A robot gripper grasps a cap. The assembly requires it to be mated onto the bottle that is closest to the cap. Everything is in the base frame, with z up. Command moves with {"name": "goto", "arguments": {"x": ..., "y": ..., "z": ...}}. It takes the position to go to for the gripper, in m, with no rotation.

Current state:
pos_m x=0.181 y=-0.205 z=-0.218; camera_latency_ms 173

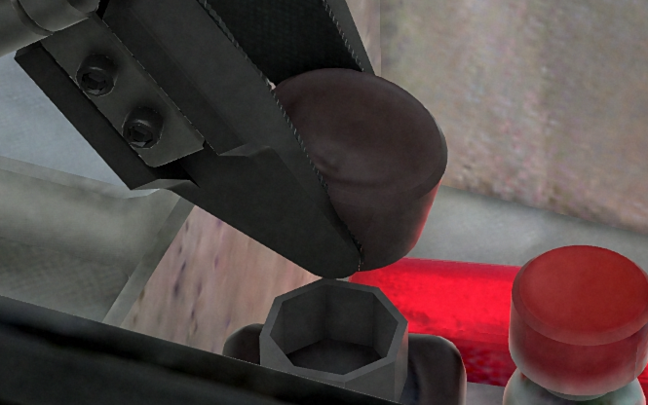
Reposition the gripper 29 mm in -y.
{"name": "goto", "arguments": {"x": 0.181, "y": -0.234, "z": -0.218}}

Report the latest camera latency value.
173 ms
